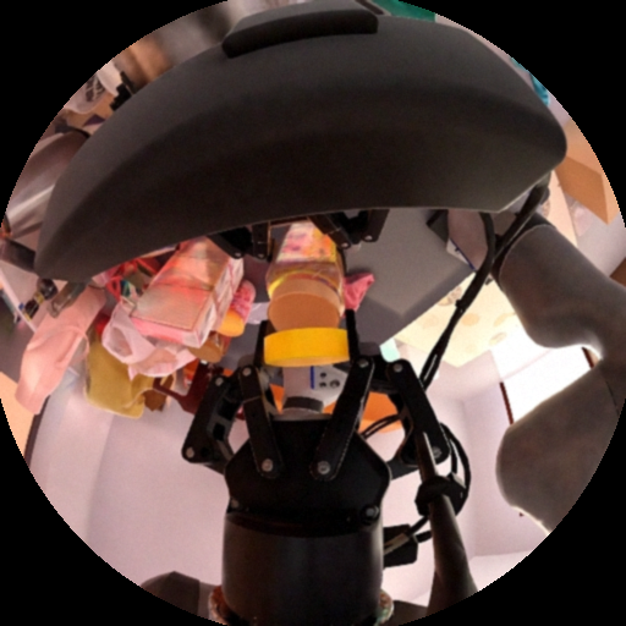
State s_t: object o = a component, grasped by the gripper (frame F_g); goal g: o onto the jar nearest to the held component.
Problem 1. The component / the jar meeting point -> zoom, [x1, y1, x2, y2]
[240, 270, 400, 430]
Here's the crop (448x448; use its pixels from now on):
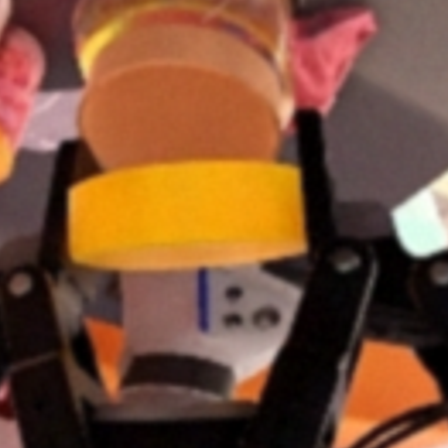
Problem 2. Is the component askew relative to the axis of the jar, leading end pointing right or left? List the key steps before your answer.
Leading end at (191, 192)
10 mm back along its center line: (193, 233)
If it were straight, that would be at (187, 227)
The difference has a component of 7.4 px right
At about 4.27 px/mm, that's 7.4 / 4.27 = 1.7 mm
Its tail end leans asin(1.7 / 10) = 10° that way, so its leading end points left
Answer: Left
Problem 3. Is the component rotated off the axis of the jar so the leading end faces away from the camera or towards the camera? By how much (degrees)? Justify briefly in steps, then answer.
If it were straight, the component would be seen about 55° from end-on
It's seen about 78° from end-on
Its tail end leans 78 - 55 = 23° away from the camera, so its leading end points towards the camera
Answer: Towards, 23 deg
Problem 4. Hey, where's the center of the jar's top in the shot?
(178, 137)
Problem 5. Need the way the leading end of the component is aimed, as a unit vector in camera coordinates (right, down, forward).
[-0.07, -0.95, 0.31]
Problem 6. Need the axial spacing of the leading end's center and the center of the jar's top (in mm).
17.4 mm
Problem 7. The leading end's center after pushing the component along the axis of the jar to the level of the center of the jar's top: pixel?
(197, 137)
